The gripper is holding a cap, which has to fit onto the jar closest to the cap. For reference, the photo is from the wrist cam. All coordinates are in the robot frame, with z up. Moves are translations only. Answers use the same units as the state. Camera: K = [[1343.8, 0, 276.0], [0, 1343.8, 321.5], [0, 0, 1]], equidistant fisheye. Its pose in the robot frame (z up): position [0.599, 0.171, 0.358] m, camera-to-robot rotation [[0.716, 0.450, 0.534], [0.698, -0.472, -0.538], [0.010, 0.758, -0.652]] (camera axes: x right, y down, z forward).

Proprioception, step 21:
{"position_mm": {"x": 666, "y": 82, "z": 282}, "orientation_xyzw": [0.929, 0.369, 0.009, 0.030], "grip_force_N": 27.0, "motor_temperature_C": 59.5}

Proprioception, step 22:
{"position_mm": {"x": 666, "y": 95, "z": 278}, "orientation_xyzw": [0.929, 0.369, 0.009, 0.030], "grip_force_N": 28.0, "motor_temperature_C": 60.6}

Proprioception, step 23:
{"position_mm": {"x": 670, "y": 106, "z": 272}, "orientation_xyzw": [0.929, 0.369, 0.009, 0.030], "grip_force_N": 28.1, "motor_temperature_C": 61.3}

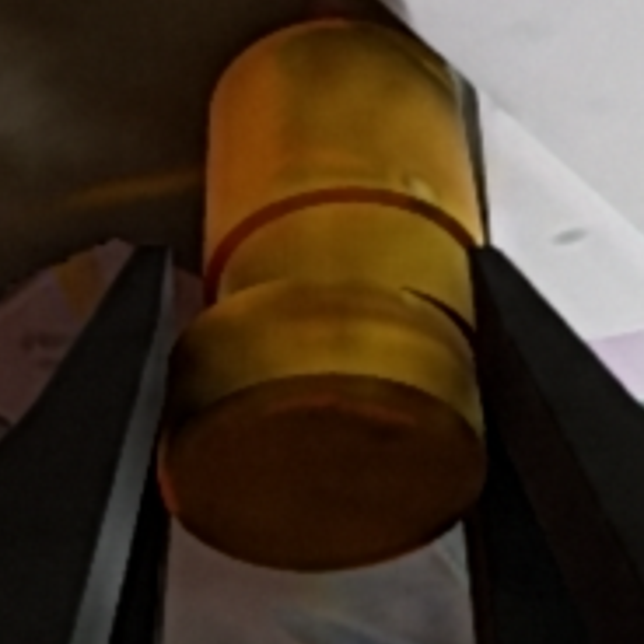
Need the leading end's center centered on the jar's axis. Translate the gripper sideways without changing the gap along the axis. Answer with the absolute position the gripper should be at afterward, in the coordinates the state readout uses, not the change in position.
{"x": 672, "y": 109, "z": 272}

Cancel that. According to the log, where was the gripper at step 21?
{"x": 666, "y": 82, "z": 282}
